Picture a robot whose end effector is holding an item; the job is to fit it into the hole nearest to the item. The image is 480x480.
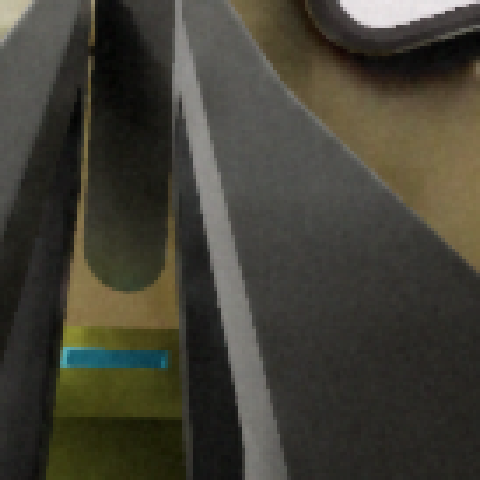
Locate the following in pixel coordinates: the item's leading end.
[123, 287]
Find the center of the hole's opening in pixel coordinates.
[115, 358]
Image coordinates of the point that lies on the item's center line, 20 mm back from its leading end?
[131, 130]
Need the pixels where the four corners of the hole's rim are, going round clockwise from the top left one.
[68, 349], [163, 350], [163, 367], [65, 366]
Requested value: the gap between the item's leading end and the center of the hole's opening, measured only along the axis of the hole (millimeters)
5.2
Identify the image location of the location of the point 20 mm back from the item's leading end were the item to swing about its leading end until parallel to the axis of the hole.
[131, 136]
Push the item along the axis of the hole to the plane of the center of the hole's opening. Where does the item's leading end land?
[121, 326]
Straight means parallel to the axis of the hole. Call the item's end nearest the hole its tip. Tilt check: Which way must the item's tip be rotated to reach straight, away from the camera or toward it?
The tip must be rotated 4° away from the camera.
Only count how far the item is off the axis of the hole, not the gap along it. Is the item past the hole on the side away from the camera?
Yes
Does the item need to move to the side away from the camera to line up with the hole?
No
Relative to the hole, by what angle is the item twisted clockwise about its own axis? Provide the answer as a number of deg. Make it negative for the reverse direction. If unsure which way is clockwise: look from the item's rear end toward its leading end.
+12
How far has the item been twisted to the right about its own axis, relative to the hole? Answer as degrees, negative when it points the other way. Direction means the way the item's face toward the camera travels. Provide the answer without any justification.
-12
